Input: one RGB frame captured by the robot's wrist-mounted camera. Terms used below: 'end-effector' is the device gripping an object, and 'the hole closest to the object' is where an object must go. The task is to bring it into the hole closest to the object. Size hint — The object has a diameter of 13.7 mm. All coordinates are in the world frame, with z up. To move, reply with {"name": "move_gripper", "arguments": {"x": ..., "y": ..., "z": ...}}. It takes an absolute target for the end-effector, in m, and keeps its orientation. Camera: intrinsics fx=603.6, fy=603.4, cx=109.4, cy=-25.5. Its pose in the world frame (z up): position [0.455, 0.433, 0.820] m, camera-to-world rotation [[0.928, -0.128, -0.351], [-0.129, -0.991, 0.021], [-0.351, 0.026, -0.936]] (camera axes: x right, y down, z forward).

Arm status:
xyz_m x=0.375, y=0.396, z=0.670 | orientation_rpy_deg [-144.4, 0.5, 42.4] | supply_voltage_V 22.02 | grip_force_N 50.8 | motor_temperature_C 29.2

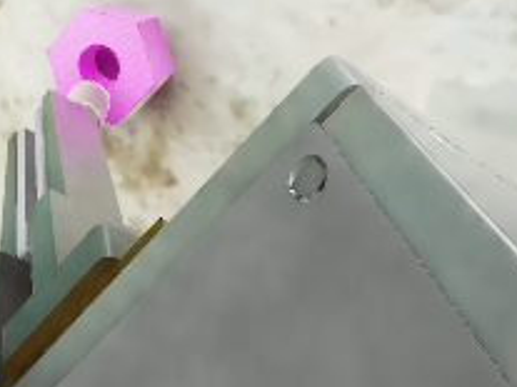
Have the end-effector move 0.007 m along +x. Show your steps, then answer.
Now at x=0.375, y=0.396, z=0.670
Move by x=0.007, y=0.000, z=0.000
x: 0.375 + 0.007 = 0.382
y: 0.396 + 0.000 = 0.396
z: 0.670 + 0.000 = 0.670
Answer: {"name": "move_gripper", "arguments": {"x": 0.382, "y": 0.396, "z": 0.670}}

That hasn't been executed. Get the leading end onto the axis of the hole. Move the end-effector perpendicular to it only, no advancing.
{"name": "move_gripper", "arguments": {"x": 0.377, "y": 0.406, "z": 0.670}}
